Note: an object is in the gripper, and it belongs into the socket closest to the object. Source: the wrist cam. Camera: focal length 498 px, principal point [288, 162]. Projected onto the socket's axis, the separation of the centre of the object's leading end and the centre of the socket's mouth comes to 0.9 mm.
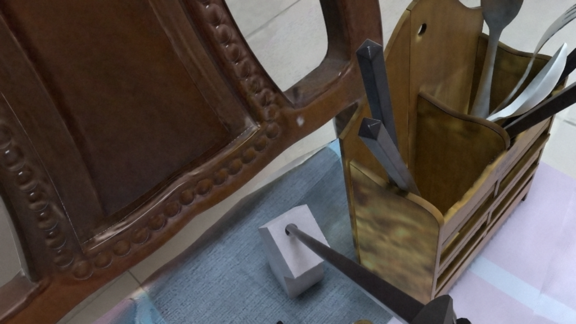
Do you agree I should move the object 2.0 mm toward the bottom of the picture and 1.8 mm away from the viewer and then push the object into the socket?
Not yet. Swing the object's back end 8 degrees toward the top of the picture and 6 degrees away from the viewer, pivoting on its leading end. Then make that move, and push it straight in.
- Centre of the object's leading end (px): [289, 227]
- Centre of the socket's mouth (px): [291, 230]
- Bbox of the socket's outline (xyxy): [285, 223, 298, 237]
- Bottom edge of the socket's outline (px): [292, 237]
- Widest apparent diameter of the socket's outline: 14 px
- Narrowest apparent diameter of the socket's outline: 13 px
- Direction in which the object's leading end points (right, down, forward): [-0.17, 0.01, 0.98]
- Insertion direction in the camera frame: [-0.26, 0.15, 0.95]
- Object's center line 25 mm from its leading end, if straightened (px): [299, 226]
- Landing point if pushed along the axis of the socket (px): [288, 227]
